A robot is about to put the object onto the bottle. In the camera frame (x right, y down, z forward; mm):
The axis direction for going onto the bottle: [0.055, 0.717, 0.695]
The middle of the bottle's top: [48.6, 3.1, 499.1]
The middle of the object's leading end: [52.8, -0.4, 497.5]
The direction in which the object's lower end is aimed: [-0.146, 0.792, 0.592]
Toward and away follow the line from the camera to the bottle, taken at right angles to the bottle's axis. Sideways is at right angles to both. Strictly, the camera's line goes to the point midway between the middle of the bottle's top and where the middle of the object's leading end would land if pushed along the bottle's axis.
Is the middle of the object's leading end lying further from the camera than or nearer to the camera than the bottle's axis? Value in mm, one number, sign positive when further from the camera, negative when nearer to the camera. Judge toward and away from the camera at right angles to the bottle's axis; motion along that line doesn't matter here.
+2
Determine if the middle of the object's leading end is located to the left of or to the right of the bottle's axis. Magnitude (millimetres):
Right, 4 mm
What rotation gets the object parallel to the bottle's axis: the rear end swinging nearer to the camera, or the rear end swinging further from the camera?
Nearer
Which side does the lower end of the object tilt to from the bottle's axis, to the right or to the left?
Left
